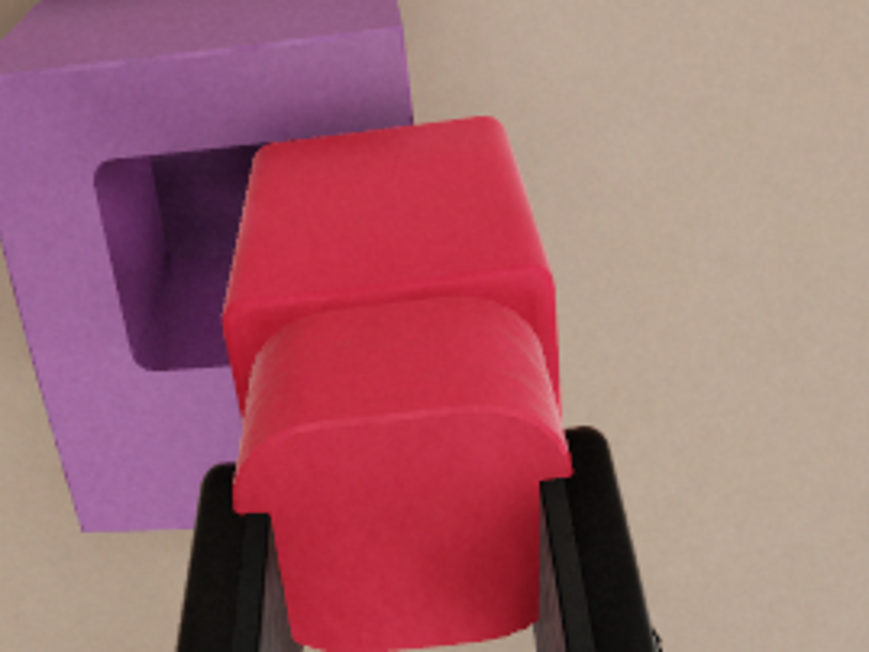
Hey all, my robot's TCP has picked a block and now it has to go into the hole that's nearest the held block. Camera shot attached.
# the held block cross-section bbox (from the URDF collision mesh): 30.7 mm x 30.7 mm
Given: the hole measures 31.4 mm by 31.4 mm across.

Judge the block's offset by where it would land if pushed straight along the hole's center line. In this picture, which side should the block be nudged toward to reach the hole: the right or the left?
It should be nudged toward the left.
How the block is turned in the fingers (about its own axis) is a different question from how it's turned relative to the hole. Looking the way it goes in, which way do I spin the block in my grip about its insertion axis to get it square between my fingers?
Clockwise
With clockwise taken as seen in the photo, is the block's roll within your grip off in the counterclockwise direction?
Yes
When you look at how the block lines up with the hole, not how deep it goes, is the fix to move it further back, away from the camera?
Yes
